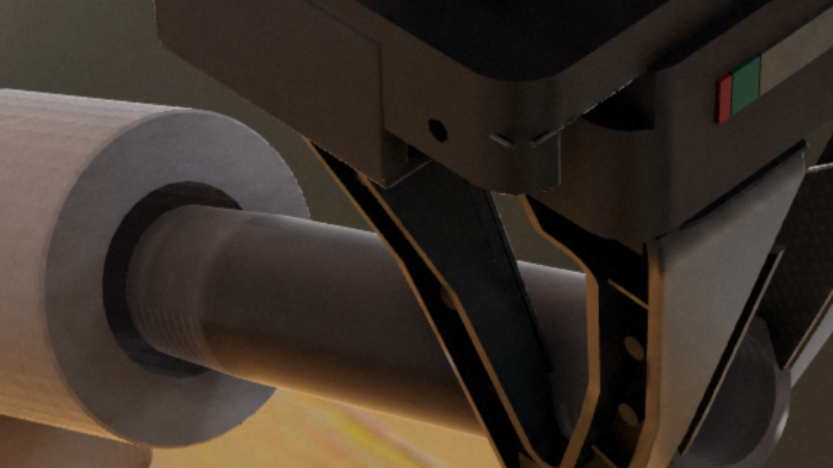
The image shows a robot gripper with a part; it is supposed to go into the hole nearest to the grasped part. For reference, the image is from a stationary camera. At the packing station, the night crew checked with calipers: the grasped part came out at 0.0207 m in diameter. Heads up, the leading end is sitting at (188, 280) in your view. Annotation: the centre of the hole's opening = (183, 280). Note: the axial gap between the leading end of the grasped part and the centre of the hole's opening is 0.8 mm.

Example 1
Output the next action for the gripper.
It's lined up and straight, so push it straight in.
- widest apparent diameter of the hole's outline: 199 px
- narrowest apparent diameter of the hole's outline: 159 px
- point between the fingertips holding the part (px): (628, 451)
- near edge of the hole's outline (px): (103, 266)
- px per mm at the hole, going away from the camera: 6.4
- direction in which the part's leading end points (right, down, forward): [-0.59, -0.15, 0.79]
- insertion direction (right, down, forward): [-0.58, -0.11, 0.80]
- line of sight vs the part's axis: 38°
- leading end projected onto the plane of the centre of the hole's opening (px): (184, 280)
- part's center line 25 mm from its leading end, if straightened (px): (308, 300)
